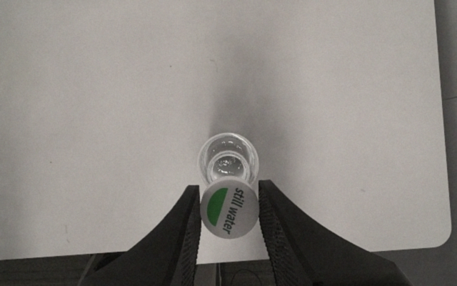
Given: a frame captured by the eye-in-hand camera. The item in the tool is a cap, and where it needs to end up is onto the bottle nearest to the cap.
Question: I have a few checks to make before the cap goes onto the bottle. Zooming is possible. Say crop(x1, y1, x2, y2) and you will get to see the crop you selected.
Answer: crop(120, 120, 270, 270)
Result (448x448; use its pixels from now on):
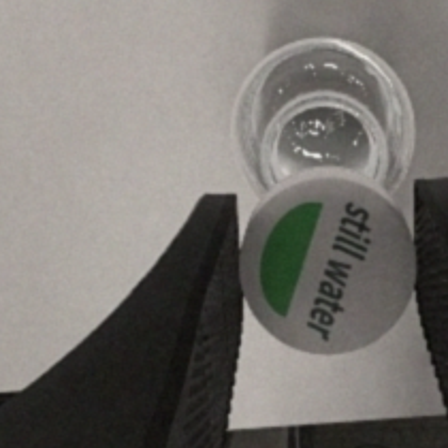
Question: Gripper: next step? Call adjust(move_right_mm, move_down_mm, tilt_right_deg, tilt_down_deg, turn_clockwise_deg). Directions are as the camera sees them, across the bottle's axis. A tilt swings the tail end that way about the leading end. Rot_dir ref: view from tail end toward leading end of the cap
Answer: adjust(-0.5, -15.4, 0, -1, 0)
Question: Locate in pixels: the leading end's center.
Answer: (327, 248)
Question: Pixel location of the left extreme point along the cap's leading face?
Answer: (244, 248)
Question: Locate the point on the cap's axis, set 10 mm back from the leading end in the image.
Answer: (327, 264)
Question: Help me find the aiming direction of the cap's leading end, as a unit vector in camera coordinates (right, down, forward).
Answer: [0.00, -0.01, 1.00]
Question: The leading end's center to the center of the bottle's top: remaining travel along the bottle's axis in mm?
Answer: Unclear when looking along the axis: roughly 9 to 24 mm. A look from the side would help.
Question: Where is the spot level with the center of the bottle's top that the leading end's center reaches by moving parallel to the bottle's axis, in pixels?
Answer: (326, 233)
